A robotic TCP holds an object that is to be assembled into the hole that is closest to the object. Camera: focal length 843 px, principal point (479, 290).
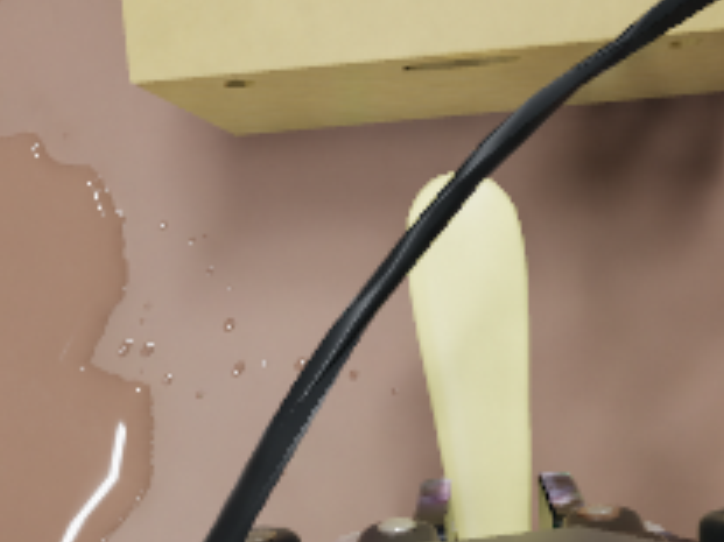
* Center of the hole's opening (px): (461, 63)
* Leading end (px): (457, 172)
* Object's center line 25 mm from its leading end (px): (469, 299)
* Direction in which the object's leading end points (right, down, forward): [-0.09, -1.00, -0.01]
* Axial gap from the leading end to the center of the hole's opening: 22 mm
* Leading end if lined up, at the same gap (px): (471, 173)
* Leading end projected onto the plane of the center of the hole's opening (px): (447, 59)
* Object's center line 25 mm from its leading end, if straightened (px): (468, 299)

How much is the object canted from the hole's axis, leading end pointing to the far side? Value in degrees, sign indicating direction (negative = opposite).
1

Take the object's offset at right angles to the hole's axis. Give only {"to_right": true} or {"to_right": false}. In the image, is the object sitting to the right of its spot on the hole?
{"to_right": false}

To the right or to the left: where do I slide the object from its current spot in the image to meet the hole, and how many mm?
To the right, 3 mm

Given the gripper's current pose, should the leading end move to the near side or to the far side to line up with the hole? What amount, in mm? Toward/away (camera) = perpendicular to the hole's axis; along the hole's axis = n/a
Can't tell exactly from this view: probably between 5 mm to the near side and 8 mm to the far side. A closer look or another angle would help.
